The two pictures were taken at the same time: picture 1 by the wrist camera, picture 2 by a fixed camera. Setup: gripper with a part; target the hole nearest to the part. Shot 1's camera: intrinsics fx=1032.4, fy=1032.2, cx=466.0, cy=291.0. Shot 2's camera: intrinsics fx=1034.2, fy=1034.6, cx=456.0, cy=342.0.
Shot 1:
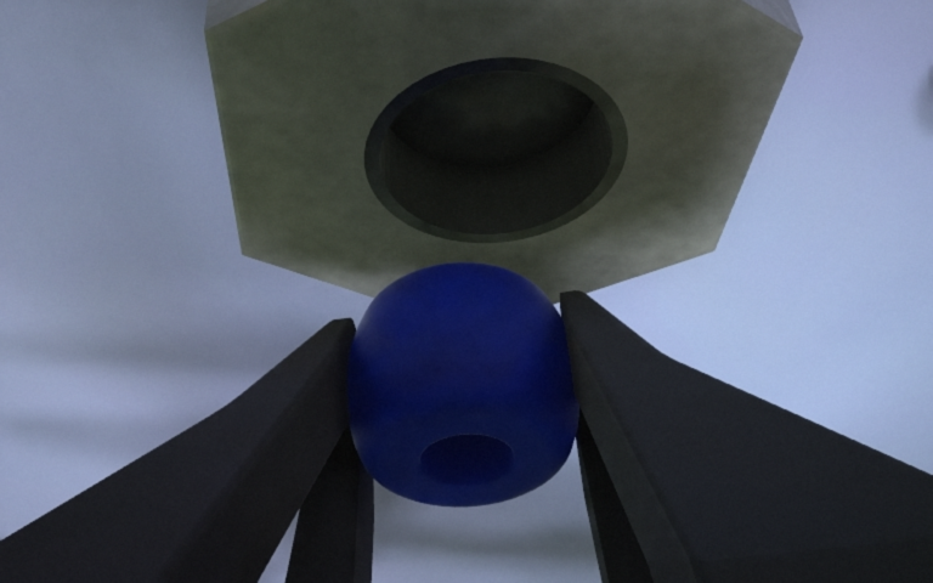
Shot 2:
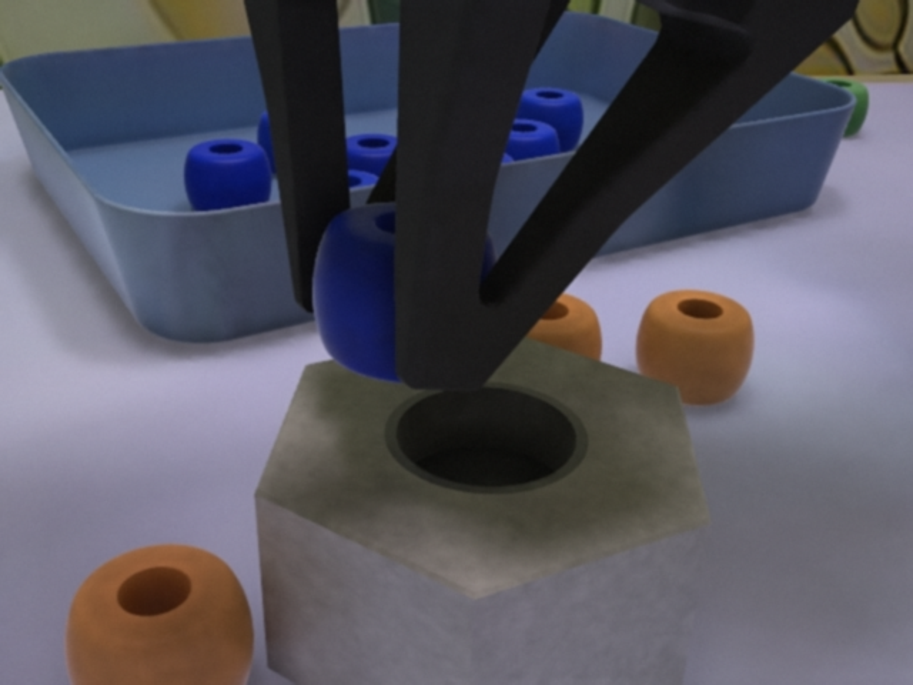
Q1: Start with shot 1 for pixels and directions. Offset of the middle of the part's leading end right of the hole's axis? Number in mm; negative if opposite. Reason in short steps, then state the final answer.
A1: Leading end at (459, 319), hole at (496, 159)
Gap along the axis ≈ 15.7 mm
Pushed straight in, it lands at (451, 226)
Its miss has a component of 50.4 px left
Scale that way ≈ 7.5 px/mm
Offset = 50.4 / 7.5 = 6.7 mm
=> -6.7
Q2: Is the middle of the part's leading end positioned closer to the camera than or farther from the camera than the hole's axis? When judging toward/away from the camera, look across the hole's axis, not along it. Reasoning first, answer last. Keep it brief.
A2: Shot 1: leading end at (459, 319), hole at (496, 159)
Shot 2: leading end at (401, 351), hole at (486, 433)
Let g be the gap along the axis, d the offset away from shot 1's camera, and s the offset to the right in shot 1
s ≈ -6.7 mm
In shot 1 it looks 19.8 mm out along the axis: 0.73 g + 0.69 d + 0.02 s = 19.8
In shot 2 it looks 12.0 mm out along the axis: 0.84 g - 0.33 d - 0.44 s = 12.0
Solving: g = 15.6 mm, d = 12.4 mm
=> farther
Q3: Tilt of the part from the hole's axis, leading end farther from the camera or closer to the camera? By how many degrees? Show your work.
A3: Leading end at (459, 319)
20 mm back along its center line: (466, 452)
If it were straight, that would be at (469, 459)
The difference has a component of 6.4 px closer to the camera
At about 3.97 px/mm, that's 6.4 / 3.97 = 1.6 mm
Its back end leans asin(1.6 / 20) = 5° that way, so its leading end points farther from the camera
=> farther, 5°
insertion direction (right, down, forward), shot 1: [-0.07, -0.80, 0.59]
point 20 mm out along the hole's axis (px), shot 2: (491, 326)
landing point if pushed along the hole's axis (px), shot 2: (401, 435)
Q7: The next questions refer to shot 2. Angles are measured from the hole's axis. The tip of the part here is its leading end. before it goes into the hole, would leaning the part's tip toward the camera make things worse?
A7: yes
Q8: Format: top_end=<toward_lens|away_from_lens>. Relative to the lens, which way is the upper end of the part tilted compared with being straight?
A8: top_end=away_from_lens
